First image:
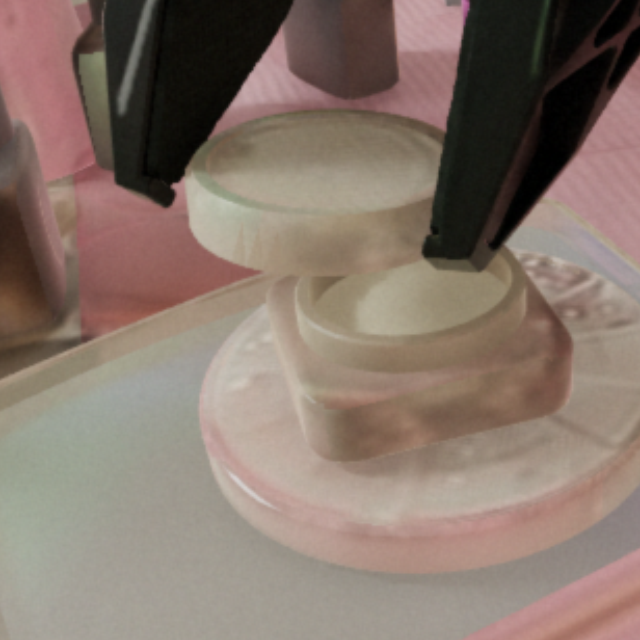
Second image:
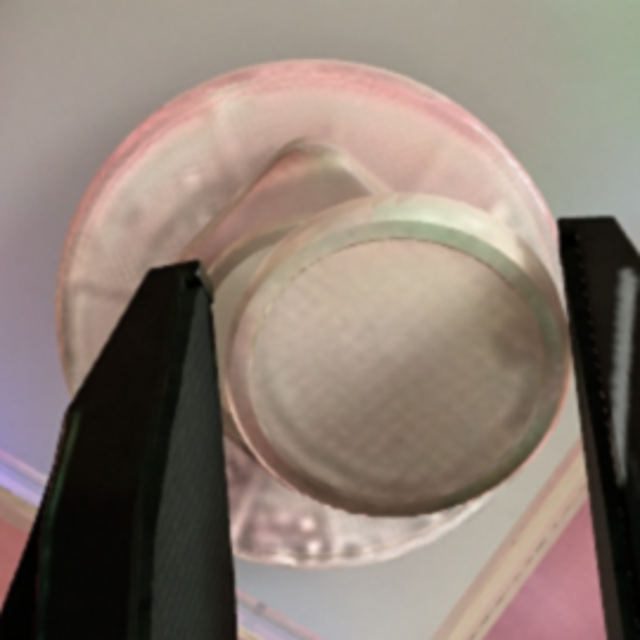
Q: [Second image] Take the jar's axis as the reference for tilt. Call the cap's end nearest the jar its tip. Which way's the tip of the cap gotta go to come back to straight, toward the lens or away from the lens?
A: Away

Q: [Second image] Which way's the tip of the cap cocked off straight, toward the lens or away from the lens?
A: Toward

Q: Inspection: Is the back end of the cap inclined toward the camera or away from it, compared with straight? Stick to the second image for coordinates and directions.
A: The back end is inclined 4° away from the camera.

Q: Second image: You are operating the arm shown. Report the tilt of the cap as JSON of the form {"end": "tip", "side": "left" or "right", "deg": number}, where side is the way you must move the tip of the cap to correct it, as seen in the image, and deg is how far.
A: {"end": "tip", "side": "left", "deg": 5}

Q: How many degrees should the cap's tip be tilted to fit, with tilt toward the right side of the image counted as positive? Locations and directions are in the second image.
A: -5°

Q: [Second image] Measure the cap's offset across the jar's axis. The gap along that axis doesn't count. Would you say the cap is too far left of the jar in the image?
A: No

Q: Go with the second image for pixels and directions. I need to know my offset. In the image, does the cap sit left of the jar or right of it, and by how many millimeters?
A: Right of it, 8.1 mm

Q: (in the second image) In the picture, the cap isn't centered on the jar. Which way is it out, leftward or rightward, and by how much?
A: Rightward, 8.1 mm

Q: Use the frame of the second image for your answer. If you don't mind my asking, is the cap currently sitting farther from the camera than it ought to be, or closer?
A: closer

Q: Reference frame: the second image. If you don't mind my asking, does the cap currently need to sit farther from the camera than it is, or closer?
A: farther

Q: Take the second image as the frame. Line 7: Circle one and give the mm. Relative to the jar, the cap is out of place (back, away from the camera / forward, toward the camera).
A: Forward, toward the camera, 1.6 mm
